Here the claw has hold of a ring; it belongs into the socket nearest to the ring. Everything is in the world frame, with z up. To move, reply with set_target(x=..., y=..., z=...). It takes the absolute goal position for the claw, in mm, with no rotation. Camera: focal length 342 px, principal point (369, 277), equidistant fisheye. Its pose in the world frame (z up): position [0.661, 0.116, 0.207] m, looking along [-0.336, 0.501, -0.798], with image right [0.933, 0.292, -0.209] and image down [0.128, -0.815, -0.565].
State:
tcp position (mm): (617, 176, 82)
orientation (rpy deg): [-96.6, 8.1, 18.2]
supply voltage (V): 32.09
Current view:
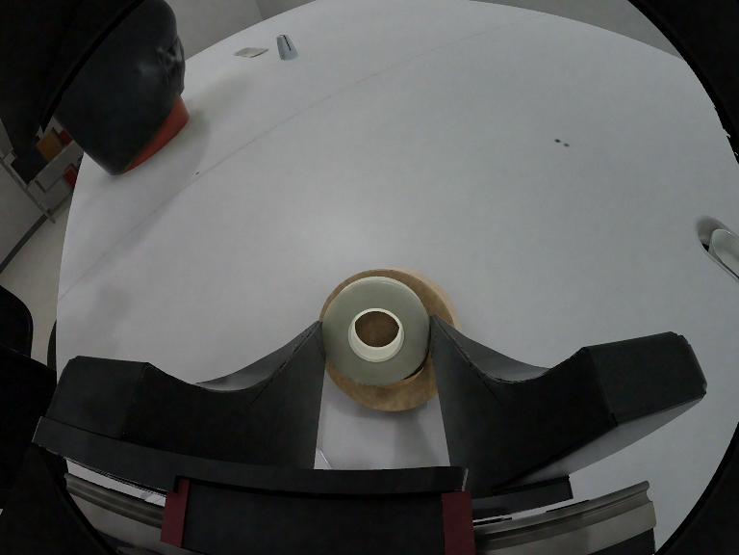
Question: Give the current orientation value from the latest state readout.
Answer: [-96.6, 8.1, 18.2]
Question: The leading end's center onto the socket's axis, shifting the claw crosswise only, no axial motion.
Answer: set_target(x=617, y=167, z=74)
